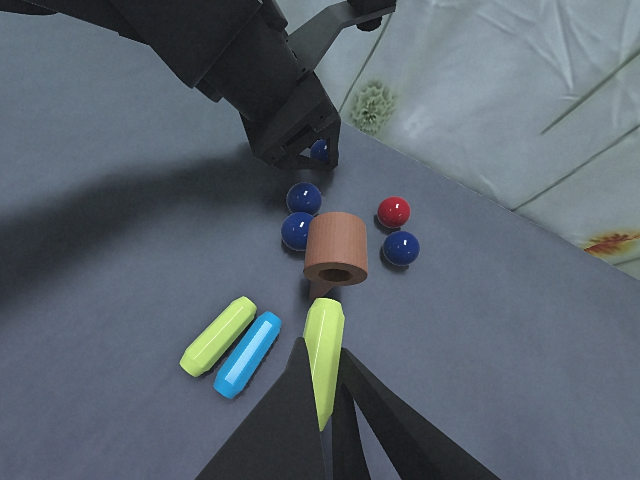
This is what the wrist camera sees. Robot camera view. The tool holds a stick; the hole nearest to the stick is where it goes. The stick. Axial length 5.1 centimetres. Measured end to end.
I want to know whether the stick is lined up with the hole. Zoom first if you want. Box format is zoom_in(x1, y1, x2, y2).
zoom_in(210, 250, 420, 460)
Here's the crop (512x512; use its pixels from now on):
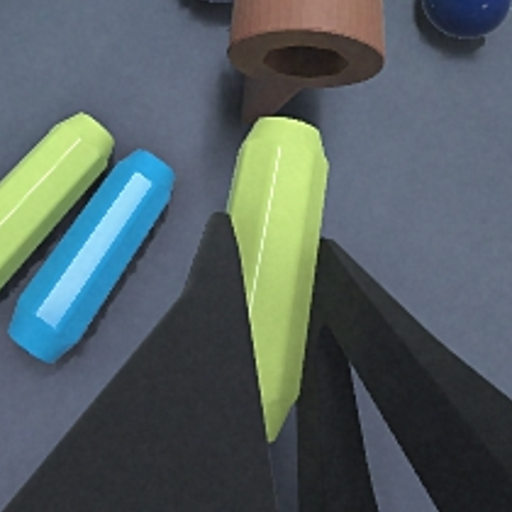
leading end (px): x=288, y=126
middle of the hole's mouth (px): x=305, y=62
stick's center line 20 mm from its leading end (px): x=271, y=226
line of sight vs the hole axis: 69°
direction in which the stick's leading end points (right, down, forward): [0.19, -0.84, 0.50]
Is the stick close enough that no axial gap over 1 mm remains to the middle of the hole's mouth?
no
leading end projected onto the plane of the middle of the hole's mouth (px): x=292, y=57
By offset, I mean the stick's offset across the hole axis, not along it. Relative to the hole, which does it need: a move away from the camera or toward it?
away
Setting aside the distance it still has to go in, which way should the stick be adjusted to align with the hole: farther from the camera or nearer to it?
Farther
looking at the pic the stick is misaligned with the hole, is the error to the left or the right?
to the left
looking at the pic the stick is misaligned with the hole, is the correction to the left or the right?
to the right
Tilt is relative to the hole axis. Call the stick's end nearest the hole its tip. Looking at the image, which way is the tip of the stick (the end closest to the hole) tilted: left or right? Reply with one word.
right
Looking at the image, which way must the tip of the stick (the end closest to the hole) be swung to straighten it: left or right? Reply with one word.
left
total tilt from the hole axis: 7°
